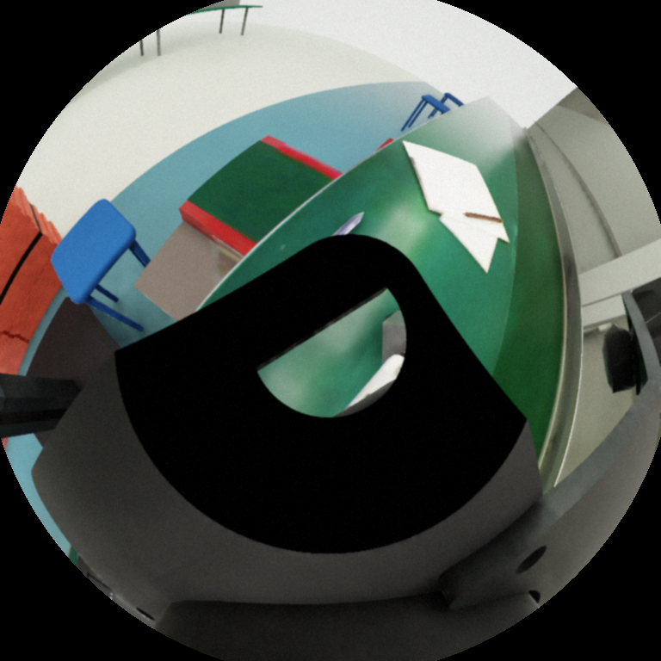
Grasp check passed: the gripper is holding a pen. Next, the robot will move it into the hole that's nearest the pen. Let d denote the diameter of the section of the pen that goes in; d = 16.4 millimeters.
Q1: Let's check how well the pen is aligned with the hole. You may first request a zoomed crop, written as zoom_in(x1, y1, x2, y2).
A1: zoom_in(350, 310, 450, 410)
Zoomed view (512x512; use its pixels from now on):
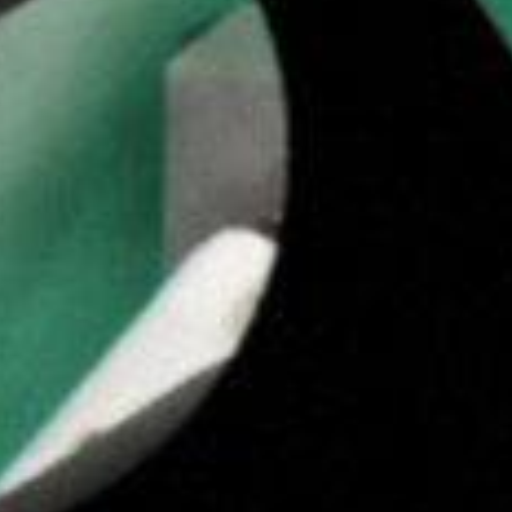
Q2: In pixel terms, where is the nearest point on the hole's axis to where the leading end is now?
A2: x=303, y=211
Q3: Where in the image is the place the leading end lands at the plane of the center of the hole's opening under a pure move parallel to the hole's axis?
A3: x=282, y=219
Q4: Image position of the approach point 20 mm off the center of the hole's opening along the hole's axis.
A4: x=269, y=261
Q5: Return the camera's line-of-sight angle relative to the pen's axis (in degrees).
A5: 30 degrees
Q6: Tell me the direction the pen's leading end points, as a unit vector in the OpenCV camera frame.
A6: [0.54, -0.33, 0.78]
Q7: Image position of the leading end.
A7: x=280, y=222
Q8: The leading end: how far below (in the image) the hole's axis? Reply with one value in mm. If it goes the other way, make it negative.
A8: 3
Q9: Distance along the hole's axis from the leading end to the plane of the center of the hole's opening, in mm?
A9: 1 mm
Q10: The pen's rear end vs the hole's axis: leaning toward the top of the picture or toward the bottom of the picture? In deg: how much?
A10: 0 degrees
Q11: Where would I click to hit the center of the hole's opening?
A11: x=305, y=207
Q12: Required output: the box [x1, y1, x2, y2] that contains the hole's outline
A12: [247, 149, 365, 263]
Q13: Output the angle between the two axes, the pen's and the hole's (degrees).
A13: 0 degrees
